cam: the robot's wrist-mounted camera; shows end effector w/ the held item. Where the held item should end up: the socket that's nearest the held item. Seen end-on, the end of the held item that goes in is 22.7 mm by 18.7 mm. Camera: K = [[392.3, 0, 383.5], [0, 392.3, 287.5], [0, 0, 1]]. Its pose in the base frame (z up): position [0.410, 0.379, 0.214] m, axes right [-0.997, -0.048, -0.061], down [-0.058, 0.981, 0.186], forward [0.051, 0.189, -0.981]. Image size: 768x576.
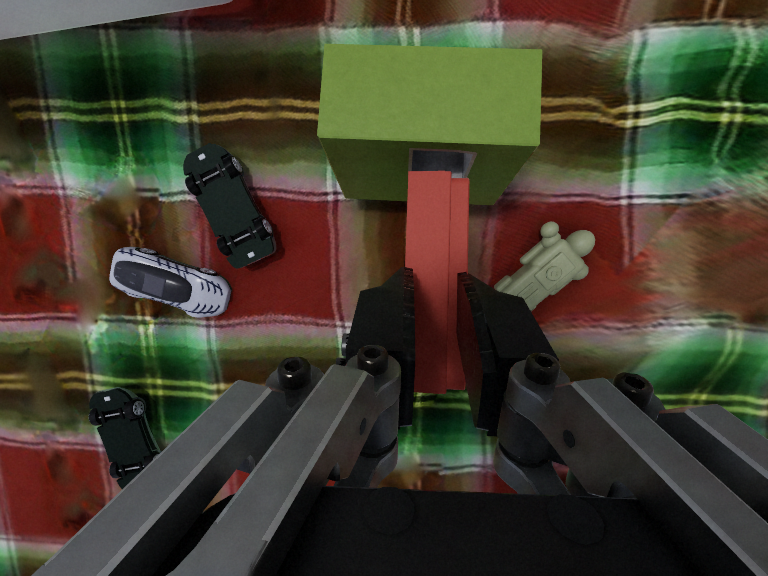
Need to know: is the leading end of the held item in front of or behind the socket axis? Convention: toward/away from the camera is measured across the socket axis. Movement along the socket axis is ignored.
In front

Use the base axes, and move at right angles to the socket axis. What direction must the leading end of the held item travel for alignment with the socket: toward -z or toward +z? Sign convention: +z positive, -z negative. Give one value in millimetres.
-9.6

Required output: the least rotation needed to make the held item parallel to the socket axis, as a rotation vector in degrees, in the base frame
[-1, 0, -1]

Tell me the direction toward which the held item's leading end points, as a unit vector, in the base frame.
[0.02, -0.96, -0.29]

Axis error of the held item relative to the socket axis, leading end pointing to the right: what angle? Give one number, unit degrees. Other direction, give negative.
-1

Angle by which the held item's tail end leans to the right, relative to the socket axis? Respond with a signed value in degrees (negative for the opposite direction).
1

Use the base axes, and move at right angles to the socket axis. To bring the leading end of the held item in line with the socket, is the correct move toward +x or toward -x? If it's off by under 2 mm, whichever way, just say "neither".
neither

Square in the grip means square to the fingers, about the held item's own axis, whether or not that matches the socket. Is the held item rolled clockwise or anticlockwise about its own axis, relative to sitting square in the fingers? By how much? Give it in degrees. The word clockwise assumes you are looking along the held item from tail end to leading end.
Anticlockwise, 6 deg

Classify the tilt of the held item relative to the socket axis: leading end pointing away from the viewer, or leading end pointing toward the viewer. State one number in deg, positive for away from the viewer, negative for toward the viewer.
0

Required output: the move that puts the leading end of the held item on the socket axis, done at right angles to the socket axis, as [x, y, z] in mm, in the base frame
[-0.6, 2.8, -9.6]

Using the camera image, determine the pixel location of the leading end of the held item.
(439,184)

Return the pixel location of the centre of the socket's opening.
(439,166)

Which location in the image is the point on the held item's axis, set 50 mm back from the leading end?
(434,334)

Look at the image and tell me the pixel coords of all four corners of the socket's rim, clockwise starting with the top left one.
(412,150), (473,152), (462,179), (411,177)

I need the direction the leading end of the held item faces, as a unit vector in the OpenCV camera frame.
[0.04, -0.99, 0.10]

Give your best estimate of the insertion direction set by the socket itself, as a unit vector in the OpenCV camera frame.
[0.06, -0.99, 0.09]

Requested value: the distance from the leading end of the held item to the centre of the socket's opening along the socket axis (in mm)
10.6 mm

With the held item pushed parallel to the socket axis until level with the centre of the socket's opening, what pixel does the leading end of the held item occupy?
(440,154)
